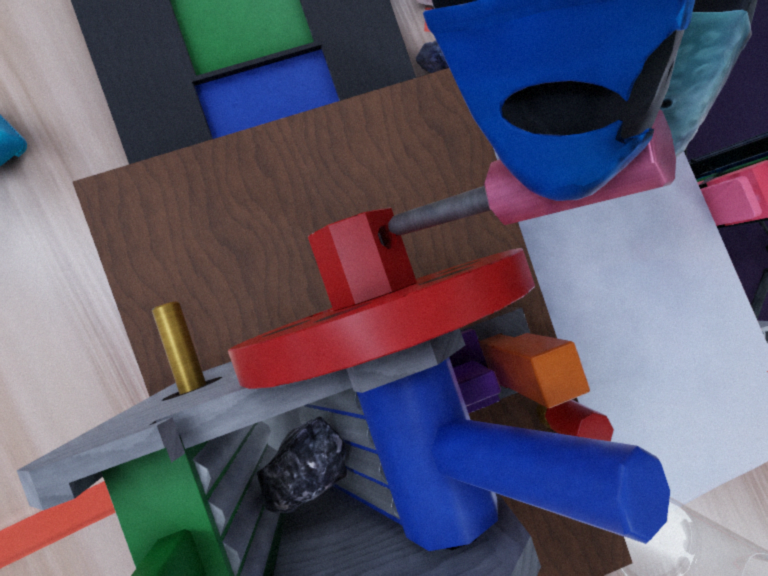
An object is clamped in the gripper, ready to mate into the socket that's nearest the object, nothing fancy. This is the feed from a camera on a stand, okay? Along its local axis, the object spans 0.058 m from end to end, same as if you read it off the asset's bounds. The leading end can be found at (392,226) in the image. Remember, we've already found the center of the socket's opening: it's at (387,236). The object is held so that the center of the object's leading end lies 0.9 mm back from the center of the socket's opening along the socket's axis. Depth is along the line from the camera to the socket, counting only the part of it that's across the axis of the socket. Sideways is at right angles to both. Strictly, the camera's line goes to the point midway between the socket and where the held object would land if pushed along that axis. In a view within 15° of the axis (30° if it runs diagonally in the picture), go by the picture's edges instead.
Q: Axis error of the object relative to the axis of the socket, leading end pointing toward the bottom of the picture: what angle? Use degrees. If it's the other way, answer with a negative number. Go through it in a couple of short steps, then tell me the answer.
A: Leading end at (392,226)
50 mm back along its center line: (608,161)
If it were straight, that would be at (598,131)
The difference has a component of 31.5 px toward the bottom of the picture
At about 6.26 px/mm, that's 31.5 / 6.26 = 5.0 mm
Its tail end leans asin(5.0 / 50) = 6° that way, so its leading end points toward the top of the picture
Answer: -6
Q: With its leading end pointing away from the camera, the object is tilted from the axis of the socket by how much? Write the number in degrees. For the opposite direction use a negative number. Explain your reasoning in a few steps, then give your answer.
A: Leading end at (392,226)
50 mm back along its center line: (608,161)
If it were straight, that would be at (598,131)
The difference has a component of 0.7 px further from the camera
At about 2.22 px/mm, that's 0.7 / 2.22 = 0.3 mm
Its tail end leans asin(0.3 / 50) = 0° that way
Answer: 0
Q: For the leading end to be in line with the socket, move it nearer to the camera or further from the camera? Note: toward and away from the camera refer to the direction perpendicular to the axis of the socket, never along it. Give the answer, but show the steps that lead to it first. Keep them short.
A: Leading end at (392,226), socket at (387,236)
Gap along the axis ≈ 0.9 mm
Pushed straight in, it lands at (389,228)
Its miss has a component of 5.6 px further from the camera
Scale that way ≈ 2.9 px/mm
Offset = 5.6 / 2.9 = 1.9 mm
Answer: nearer
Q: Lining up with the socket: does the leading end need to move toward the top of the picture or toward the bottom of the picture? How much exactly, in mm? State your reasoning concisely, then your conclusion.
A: Leading end at (392,226), socket at (387,236)
Gap along the axis ≈ 0.9 mm
Pushed straight in, it lands at (389,228)
Its miss has a component of 7.1 px toward the top of the picture
Scale that way ≈ 4.16 px/mm
Offset = 7.1 / 4.16 = 1.7 mm
Answer: down, 1.7 mm
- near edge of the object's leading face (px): (386,229)
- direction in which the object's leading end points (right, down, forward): [-0.69, 0.11, 0.72]
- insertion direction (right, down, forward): [-0.64, 0.20, 0.74]
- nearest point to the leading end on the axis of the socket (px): (390,235)
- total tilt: 6 degrees
